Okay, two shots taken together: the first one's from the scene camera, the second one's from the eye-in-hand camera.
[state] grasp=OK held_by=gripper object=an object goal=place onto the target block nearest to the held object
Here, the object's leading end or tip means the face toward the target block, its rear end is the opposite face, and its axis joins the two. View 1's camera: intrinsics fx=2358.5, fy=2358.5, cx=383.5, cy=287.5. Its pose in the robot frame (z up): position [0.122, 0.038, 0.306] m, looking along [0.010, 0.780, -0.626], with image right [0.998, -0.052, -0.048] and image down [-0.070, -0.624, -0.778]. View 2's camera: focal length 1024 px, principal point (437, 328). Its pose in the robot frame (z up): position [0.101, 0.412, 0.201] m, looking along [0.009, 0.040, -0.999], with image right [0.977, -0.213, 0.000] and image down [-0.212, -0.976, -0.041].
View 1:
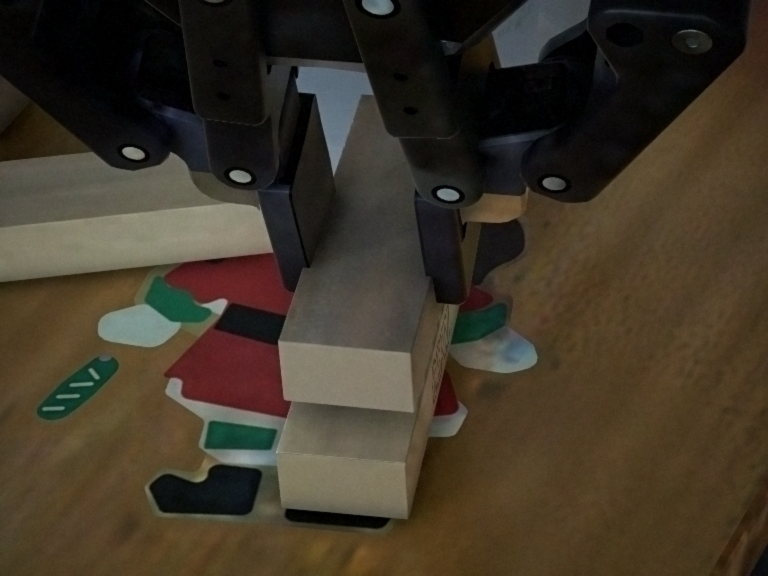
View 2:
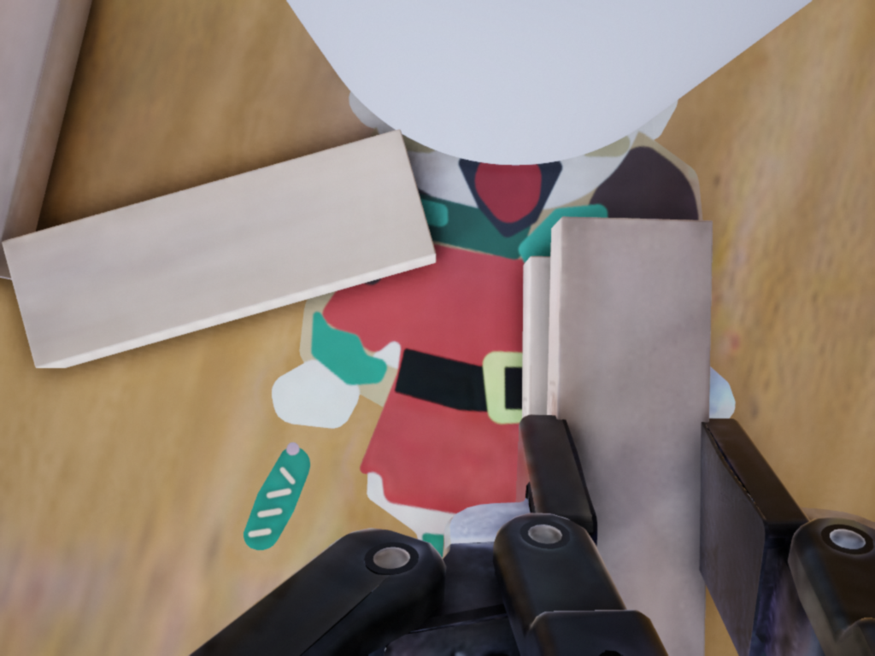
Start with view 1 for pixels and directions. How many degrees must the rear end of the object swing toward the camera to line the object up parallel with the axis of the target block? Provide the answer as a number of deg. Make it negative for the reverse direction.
-1.0
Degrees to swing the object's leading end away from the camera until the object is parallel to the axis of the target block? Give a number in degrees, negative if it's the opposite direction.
-1.0
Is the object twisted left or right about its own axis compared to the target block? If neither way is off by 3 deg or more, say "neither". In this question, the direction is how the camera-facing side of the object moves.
neither
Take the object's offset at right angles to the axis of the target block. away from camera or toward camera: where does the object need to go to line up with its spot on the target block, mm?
toward camera, 2.7 mm
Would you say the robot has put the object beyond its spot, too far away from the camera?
Yes
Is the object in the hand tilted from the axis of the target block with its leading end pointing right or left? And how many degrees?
0.0 deg
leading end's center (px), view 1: (387, 273)
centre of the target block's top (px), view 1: (377, 325)
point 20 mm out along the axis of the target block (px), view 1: (371, 243)
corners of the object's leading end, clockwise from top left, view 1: (364, 150), (480, 159), (414, 413), (283, 401)
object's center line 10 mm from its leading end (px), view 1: (385, 232)
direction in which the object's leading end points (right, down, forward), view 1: [0.05, 0.77, 0.64]
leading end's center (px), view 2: (616, 451)
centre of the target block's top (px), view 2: (594, 465)
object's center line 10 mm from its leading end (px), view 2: (627, 457)
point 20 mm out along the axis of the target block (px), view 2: (613, 476)
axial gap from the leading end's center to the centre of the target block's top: 10.6 mm
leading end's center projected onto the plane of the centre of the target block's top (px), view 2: (606, 447)
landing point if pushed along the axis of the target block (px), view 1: (390, 315)
